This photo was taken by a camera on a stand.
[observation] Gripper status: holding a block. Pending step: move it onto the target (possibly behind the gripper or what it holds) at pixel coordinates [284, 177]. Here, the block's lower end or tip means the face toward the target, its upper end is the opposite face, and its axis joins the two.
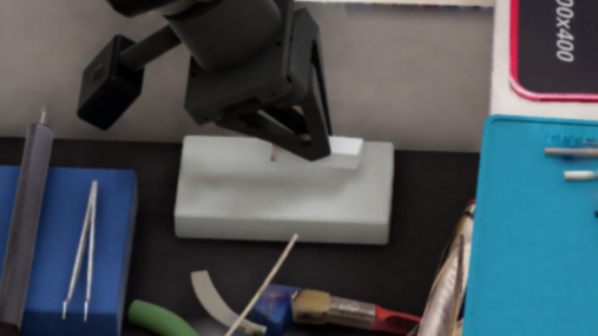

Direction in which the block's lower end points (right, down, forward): [-0.07, 0.68, 0.73]
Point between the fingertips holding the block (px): (322, 148)
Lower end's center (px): (316, 157)
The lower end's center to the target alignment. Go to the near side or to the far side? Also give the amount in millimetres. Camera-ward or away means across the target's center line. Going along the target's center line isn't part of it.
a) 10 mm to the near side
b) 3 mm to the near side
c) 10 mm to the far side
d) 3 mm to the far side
d
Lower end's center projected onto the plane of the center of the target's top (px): (316, 180)
